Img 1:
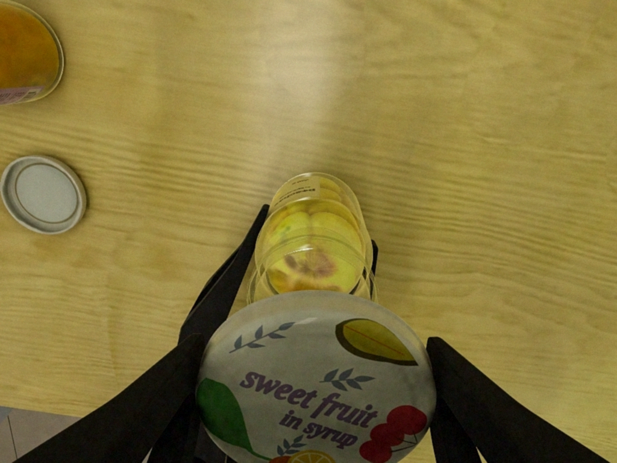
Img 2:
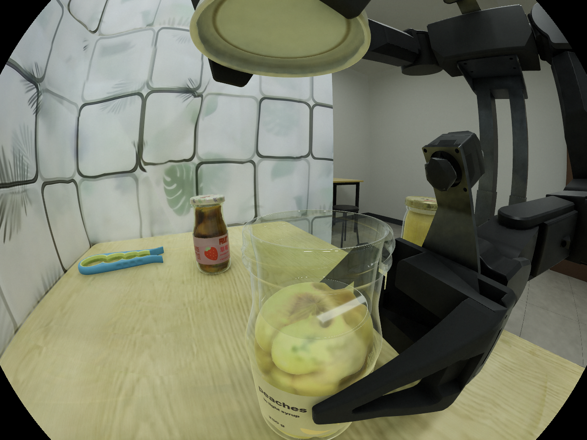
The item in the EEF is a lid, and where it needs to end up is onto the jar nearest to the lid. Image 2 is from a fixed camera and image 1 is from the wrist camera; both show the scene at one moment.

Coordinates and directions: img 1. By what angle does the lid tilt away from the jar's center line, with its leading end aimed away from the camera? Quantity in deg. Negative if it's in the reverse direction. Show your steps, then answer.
Leading end at (315,384)
10 mm back along its center line: (314,416)
If it were straight, that would be at (314,413)
The difference has a component of 3.1 px away from the camera
At about 3.28 px/mm, that's 3.1 / 3.28 = 0.9 mm
Its rear end leans asin(0.9 / 10) = 5° that way, so its leading end points toward the camera
Final answer: -5
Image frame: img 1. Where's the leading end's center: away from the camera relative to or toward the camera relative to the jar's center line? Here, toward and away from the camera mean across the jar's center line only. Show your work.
Img 1: leading end at (315,384), jar at (312,307)
Img 2: leading end at (278,43), jar at (318,223)
Let g be the gap along the axis, d the offset away from img 1's camera, and s the offset to the right in img 1
s ≈ 1.5 mm
In img 1 it looks 19.6 mm out along the axis: 0.52 g + 0.86 d - 0.01 s = 19.6
In img 2 it looks 59.0 mm out along the axis: 0.97 g + 0.16 d + 0.18 s = 59.0
Solving: g = 63.1 mm, d = -15.3 mm
Final answer: Toward
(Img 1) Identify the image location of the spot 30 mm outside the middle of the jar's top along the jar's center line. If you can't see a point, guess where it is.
(310,352)
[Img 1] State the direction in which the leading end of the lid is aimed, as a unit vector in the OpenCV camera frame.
[0.02, -0.45, 0.89]
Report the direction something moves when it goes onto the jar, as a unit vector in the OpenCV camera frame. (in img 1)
[0.02, -0.36, 0.93]
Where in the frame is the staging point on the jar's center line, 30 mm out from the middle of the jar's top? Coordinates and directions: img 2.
(318,138)
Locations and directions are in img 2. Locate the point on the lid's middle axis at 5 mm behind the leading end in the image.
(280,32)
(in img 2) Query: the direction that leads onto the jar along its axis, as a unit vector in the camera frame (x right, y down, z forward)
[0.01, 0.97, 0.23]
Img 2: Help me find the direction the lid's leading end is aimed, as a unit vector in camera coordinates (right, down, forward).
[-0.07, 0.98, 0.18]
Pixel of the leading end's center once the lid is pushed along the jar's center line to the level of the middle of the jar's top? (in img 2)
(279,229)
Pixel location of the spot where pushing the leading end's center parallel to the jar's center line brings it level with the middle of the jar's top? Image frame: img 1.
(316,273)
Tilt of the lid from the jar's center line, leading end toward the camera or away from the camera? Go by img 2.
Toward
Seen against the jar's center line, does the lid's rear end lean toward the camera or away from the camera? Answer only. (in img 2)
Away
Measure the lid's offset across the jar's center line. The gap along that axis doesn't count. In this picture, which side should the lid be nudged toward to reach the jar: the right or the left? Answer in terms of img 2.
It should be nudged toward the right.
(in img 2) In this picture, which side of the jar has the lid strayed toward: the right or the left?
It has strayed toward the left.
